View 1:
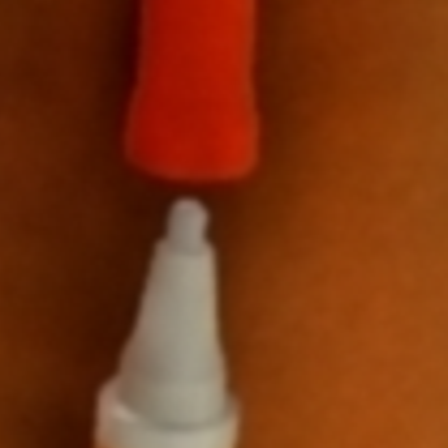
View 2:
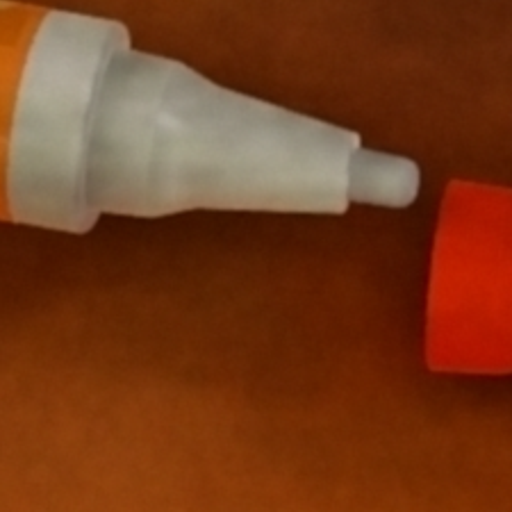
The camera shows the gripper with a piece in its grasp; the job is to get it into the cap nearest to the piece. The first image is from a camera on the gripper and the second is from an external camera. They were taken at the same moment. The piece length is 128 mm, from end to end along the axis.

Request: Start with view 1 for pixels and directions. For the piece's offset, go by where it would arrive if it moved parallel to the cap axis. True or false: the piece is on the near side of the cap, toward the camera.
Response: True

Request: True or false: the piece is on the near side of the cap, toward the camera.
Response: True

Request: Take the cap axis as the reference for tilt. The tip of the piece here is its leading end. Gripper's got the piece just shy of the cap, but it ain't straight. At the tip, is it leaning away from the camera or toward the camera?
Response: Away
